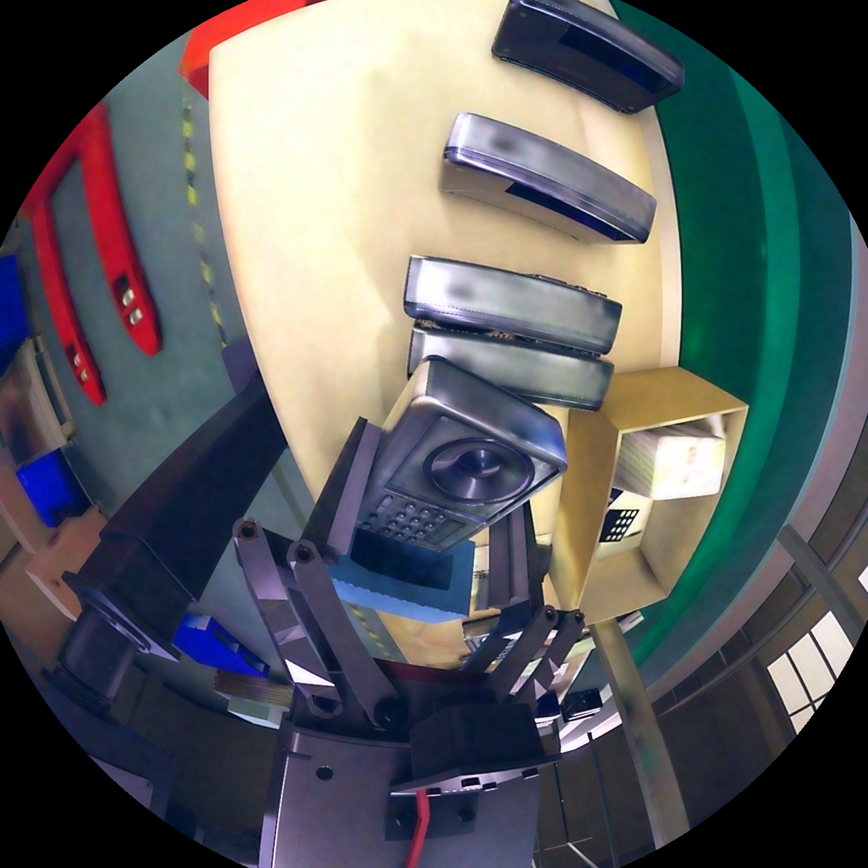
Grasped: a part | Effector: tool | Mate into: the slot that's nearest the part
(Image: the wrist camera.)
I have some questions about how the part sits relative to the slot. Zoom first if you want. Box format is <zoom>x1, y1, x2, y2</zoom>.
<zoom>250, 360, 570, 680</zoom>
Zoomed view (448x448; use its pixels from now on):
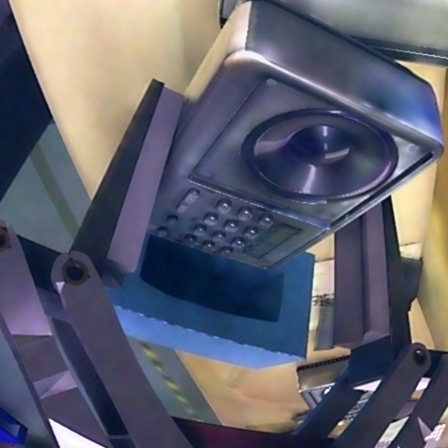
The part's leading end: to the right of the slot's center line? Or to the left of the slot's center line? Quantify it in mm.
15.2 mm left
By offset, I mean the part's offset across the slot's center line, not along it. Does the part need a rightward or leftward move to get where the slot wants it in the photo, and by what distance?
Rightward, 15.2 mm
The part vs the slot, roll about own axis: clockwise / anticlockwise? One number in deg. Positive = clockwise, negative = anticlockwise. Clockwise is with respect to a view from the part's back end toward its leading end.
-2
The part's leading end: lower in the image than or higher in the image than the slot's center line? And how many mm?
16.0 mm higher
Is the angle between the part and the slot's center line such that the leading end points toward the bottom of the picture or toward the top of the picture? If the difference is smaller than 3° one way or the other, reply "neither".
neither
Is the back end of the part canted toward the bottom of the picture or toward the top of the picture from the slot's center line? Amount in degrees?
1° up
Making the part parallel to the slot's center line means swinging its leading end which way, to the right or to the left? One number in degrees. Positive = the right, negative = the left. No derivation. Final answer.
-1
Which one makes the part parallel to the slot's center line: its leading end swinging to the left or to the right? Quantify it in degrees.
1° left
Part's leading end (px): [205, 225]
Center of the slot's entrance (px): [217, 276]
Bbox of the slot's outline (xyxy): [136, 219, 285, 327]
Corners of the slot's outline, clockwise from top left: [154, 219], [285, 266], [278, 327], [136, 284]
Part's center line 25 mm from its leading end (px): [227, 202]
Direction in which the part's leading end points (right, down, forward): [-0.45, 0.58, 0.68]
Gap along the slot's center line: 19.4 mm
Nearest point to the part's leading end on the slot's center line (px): [235, 264]
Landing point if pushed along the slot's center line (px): [189, 239]
